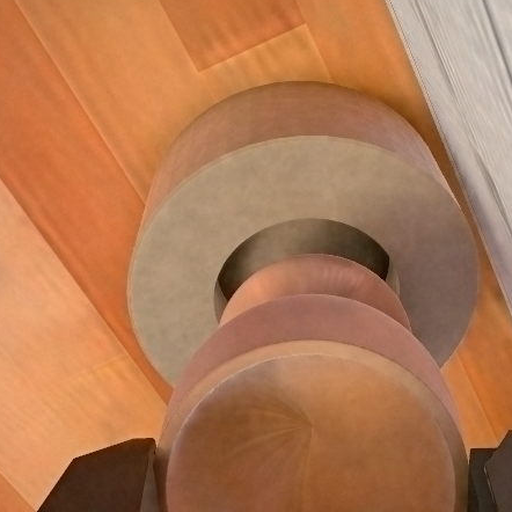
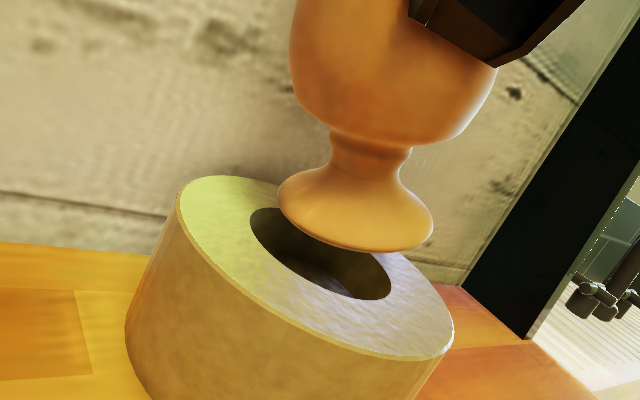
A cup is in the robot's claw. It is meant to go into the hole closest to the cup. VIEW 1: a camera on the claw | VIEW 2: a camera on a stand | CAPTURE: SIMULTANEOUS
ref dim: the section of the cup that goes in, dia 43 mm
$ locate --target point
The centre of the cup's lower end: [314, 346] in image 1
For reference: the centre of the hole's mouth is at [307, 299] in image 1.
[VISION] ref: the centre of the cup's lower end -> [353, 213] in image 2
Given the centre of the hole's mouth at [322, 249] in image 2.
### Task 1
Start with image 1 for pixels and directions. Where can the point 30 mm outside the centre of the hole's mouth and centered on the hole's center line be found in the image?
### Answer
[317, 387]
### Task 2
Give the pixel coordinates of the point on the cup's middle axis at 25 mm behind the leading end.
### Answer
[313, 395]
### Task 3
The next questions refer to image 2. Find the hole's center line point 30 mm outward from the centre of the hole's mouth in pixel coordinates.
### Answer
[373, 155]
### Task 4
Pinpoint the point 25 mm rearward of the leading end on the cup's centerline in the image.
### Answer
[374, 126]
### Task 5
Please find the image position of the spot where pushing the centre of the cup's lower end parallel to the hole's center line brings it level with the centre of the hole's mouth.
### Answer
[331, 252]
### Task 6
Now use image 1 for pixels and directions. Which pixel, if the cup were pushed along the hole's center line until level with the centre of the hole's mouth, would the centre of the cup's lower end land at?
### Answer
[310, 310]
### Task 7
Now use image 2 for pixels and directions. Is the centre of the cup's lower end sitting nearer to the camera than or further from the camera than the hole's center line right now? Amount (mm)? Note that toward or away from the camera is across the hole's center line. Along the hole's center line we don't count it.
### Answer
2 mm further
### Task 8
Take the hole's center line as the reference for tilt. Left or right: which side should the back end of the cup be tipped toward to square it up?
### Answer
Right
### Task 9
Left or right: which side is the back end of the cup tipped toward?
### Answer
Left
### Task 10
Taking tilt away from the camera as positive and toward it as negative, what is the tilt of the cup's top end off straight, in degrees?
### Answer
-12°
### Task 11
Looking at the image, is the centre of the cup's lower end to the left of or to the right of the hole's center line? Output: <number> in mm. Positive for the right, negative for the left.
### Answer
3
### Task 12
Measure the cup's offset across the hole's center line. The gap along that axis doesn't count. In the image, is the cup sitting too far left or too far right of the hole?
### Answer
Right
